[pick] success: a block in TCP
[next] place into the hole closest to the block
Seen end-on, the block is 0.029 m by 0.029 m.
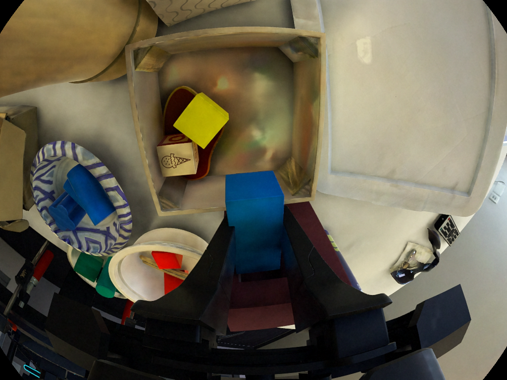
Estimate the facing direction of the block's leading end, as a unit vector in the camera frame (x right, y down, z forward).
[0.04, 0.86, 0.51]

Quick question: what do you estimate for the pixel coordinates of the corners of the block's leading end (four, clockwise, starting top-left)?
(234, 244), (272, 239), (279, 269), (236, 274)

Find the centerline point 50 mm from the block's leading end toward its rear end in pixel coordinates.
(252, 197)

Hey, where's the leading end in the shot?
(255, 256)

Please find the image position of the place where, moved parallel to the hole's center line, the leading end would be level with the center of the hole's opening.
(255, 258)

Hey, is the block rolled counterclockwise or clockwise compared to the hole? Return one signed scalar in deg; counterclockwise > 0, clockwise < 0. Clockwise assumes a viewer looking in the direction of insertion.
1

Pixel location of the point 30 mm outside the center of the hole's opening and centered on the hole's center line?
(260, 229)

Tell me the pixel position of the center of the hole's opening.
(261, 260)

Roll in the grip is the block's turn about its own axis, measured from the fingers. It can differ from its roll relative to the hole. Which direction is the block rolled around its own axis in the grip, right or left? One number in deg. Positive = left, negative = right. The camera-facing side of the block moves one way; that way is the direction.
-6

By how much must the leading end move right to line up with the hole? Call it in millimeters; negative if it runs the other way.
4.0

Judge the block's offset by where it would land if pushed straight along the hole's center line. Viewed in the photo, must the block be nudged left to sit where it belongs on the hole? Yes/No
No

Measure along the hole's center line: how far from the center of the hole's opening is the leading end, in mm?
2.7 mm

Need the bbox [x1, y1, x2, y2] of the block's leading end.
[234, 239, 279, 274]

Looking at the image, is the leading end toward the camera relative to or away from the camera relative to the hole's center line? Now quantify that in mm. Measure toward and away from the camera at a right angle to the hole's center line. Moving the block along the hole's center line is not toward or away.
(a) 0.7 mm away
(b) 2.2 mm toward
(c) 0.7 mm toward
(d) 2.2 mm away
d

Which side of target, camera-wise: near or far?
Far.
